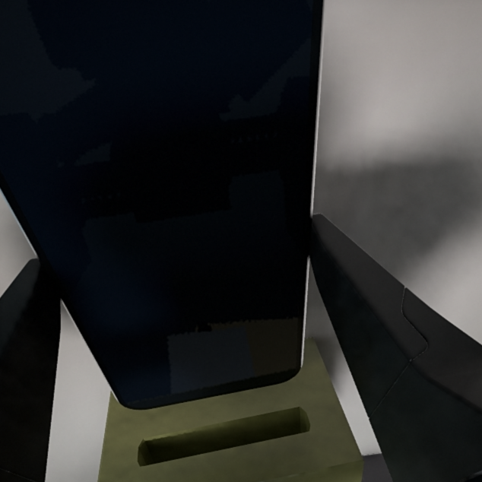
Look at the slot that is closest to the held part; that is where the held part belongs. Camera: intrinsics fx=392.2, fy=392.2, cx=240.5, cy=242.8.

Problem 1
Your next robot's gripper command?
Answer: Swing the held part's back end 7 degrees away from the camera, pivoting on its leading end. Then guide it straight in.
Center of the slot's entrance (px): (224, 435)
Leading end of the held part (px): (213, 390)
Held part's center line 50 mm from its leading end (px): (196, 313)
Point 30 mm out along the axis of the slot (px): (215, 395)
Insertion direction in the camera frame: [0.10, 0.83, 0.56]
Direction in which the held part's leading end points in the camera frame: [0.07, 0.75, 0.66]
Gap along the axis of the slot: 33.8 mm
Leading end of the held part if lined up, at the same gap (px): (213, 389)
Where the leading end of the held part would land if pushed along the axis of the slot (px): (224, 436)
